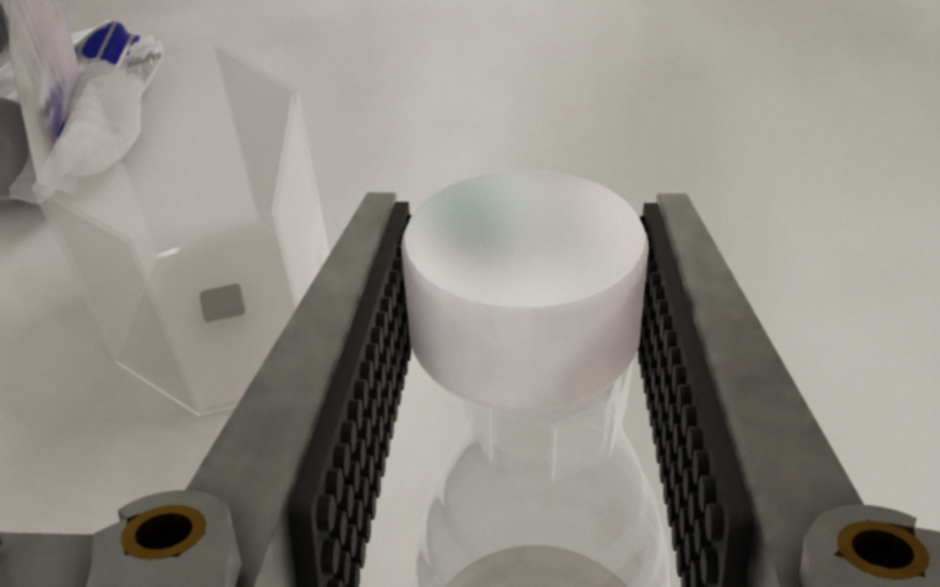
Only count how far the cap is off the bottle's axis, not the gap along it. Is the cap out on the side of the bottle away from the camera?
No

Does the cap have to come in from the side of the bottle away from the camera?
No

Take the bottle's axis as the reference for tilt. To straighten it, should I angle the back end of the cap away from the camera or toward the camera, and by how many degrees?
Toward the camera, 10 degrees

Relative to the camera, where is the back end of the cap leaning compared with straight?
Away from the camera

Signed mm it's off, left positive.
3.6 mm
